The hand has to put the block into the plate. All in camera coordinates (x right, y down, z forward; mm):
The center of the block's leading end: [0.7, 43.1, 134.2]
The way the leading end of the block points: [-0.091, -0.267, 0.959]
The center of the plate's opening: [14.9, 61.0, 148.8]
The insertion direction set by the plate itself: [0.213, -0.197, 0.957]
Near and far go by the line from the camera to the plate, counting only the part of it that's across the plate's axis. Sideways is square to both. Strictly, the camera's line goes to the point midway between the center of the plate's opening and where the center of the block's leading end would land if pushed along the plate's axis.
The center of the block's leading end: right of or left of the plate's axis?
left

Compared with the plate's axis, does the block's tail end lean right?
yes

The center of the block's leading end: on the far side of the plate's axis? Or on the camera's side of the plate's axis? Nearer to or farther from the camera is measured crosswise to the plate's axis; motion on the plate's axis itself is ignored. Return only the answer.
camera's side
